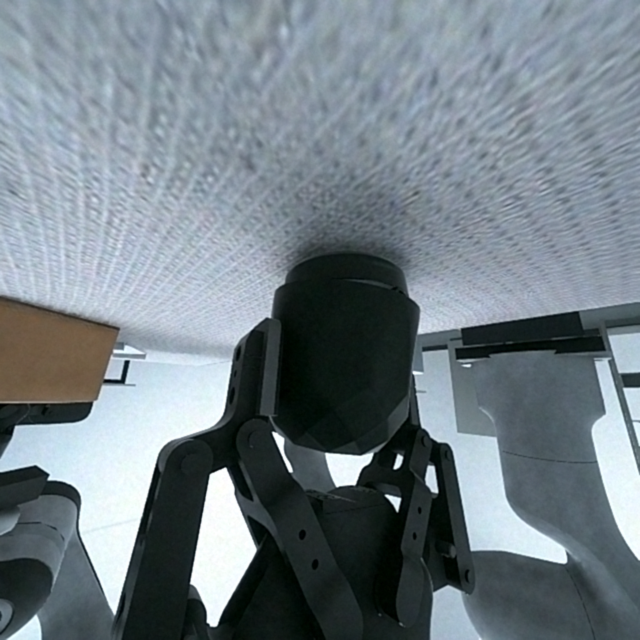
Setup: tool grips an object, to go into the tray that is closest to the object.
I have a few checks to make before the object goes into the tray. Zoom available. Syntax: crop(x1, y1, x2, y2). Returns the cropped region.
crop(170, 120, 560, 510)
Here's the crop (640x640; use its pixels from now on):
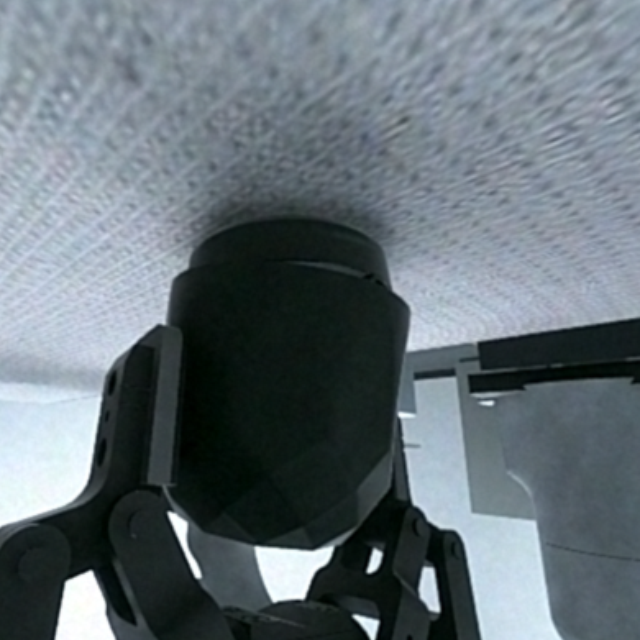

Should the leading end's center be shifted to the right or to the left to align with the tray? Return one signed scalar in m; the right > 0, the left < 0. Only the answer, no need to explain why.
-0.0004

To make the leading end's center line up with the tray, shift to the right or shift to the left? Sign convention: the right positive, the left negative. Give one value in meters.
-0.0004

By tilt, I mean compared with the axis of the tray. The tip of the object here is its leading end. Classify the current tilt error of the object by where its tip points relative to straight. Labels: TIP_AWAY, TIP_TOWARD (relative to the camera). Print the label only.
TIP_TOWARD

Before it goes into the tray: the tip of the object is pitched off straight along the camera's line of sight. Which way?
Toward the lens

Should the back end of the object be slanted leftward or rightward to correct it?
It should be slanted rightward.

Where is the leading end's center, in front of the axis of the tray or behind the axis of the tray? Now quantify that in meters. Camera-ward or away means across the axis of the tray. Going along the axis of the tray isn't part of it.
In front, 0.0308 m
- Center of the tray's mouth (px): (285, 303)
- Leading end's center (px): (287, 307)
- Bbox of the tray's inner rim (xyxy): [187, 261, 389, 329]
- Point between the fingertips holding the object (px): (276, 363)
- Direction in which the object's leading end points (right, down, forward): [0.15, -0.96, 0.23]
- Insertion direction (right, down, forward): [0.02, -0.96, 0.27]
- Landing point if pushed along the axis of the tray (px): (286, 272)
